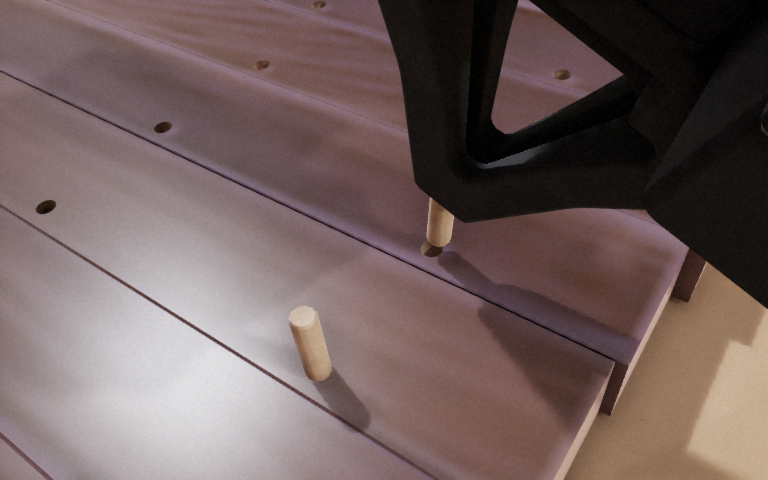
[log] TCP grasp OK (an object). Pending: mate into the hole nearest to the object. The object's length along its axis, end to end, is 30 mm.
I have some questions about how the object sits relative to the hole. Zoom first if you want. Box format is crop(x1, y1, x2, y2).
crop(370, 190, 480, 300)
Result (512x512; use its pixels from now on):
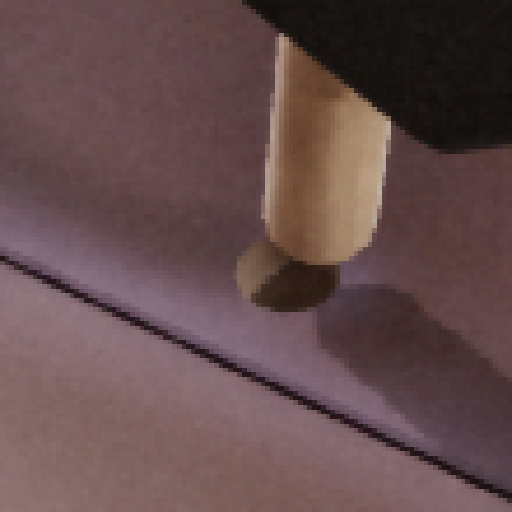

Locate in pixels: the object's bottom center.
(319, 227)

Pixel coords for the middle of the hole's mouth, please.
(288, 272)

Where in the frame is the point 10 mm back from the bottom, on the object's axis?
(333, 99)

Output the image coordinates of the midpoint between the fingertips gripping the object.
(375, 0)

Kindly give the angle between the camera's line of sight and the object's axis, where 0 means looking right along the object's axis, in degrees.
38

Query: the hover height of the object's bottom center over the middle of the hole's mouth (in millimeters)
4.2

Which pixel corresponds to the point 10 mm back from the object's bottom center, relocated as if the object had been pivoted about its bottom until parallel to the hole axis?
(315, 87)

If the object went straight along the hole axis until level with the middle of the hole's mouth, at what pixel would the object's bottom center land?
(320, 281)

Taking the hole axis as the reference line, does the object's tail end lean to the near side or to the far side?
near side

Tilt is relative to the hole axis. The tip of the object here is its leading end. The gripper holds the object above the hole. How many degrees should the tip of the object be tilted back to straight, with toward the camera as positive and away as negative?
+4°

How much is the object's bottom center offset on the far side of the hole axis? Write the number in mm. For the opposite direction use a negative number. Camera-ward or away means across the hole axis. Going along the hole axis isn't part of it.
-0.7

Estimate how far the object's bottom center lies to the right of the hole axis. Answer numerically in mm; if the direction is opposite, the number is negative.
+1.6

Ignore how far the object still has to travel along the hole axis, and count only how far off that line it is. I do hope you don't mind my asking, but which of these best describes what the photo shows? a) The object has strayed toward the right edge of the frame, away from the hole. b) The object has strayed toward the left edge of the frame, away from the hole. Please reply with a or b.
a
